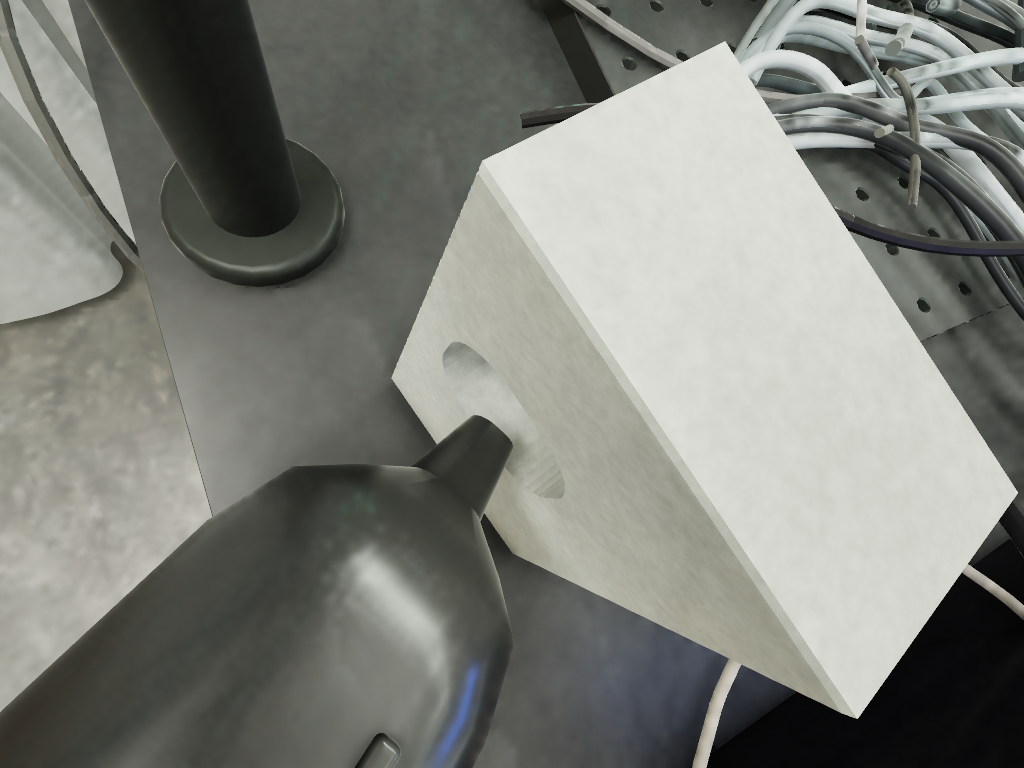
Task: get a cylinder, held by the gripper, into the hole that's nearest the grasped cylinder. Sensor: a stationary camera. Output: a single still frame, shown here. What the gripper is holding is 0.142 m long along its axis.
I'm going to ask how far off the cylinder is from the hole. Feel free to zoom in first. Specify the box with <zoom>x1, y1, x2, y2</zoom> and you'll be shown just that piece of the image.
<zoom>50, 158, 660, 768</zoom>
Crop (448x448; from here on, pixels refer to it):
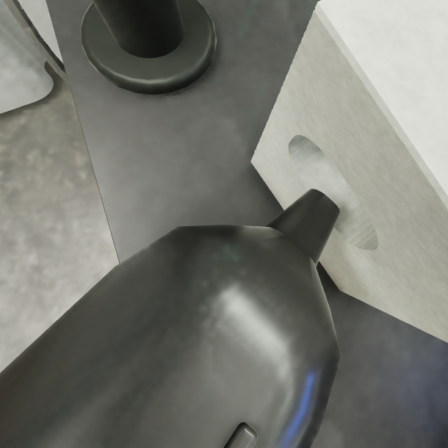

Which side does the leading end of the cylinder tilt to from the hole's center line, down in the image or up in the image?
Up

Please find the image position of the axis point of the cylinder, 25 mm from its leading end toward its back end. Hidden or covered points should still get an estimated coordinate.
[254, 292]

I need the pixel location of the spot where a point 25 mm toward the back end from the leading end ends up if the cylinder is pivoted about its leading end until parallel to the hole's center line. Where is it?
[231, 269]

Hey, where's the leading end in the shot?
[322, 203]

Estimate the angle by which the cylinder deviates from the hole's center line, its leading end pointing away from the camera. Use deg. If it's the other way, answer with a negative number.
12.4

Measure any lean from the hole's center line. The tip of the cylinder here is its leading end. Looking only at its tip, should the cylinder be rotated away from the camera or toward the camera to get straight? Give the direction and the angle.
Toward the camera, 12.4°

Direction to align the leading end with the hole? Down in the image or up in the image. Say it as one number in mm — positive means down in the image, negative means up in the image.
-1

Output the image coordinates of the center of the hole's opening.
[329, 194]

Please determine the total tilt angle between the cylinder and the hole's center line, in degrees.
19.3
